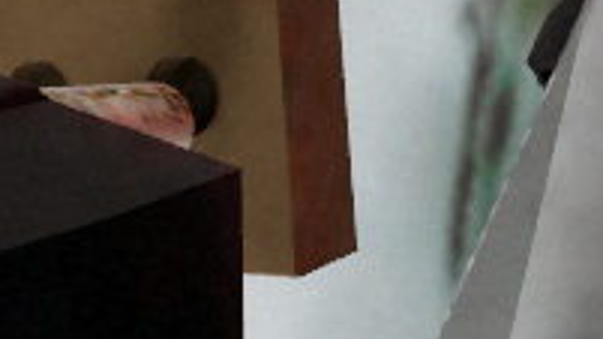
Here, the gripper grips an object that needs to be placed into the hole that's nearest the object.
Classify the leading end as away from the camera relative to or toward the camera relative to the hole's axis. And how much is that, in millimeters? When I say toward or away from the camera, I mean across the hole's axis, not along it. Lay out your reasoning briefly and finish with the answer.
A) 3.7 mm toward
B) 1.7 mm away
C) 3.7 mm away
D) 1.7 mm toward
Leading end at (157, 124), hole at (180, 95)
Gap along the axis ≈ 13.9 mm
Pushed straight in, it lands at (190, 119)
Its miss has a component of 7.7 px toward the camera
Scale that way ≈ 4.6 px/mm
Offset = 7.7 / 4.6 = 1.7 mm
Answer: D
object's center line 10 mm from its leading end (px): (131, 127)
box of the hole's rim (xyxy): [143, 54, 218, 138]
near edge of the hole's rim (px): (217, 91)
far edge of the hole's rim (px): (143, 100)
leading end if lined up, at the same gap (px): (146, 98)
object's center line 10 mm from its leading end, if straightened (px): (130, 127)
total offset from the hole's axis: 5.0 mm
